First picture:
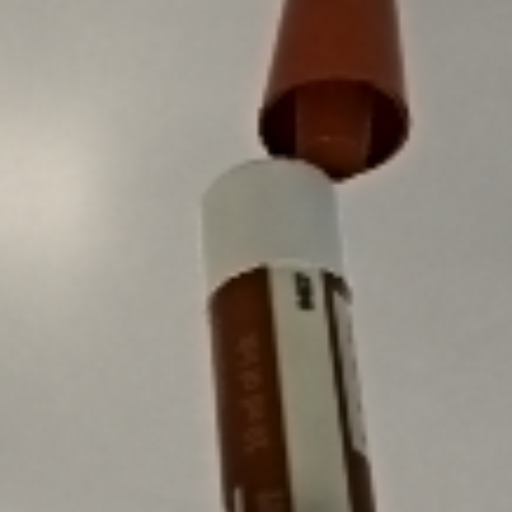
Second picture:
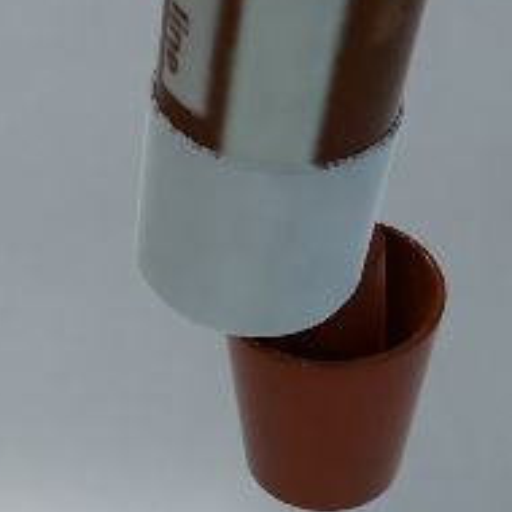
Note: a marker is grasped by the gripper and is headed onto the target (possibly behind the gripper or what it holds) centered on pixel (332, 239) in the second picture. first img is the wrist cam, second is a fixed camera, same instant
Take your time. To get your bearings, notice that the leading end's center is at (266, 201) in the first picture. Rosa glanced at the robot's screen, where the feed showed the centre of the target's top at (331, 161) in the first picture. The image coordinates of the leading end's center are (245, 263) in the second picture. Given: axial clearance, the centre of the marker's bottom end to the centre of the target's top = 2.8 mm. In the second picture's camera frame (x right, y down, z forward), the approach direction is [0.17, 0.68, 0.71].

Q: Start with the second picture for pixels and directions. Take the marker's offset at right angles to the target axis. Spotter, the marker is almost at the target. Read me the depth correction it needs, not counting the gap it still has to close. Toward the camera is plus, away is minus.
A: -5.7 mm

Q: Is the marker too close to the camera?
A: Yes.

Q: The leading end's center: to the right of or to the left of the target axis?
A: Left

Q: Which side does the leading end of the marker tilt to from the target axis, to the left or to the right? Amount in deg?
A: Left, 8°

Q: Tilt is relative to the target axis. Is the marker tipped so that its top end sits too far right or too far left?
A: right
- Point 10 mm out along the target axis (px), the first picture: (327, 223)
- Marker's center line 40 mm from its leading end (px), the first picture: (293, 469)
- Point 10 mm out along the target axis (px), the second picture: (336, 144)
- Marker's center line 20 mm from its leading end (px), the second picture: (281, 51)
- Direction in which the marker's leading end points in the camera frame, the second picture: [0.03, 0.68, 0.73]
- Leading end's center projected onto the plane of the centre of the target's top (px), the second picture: (245, 287)
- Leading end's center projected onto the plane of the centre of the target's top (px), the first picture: (268, 185)

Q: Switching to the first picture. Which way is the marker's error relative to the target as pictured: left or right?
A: Left

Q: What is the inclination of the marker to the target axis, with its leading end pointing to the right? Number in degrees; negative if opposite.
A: -8
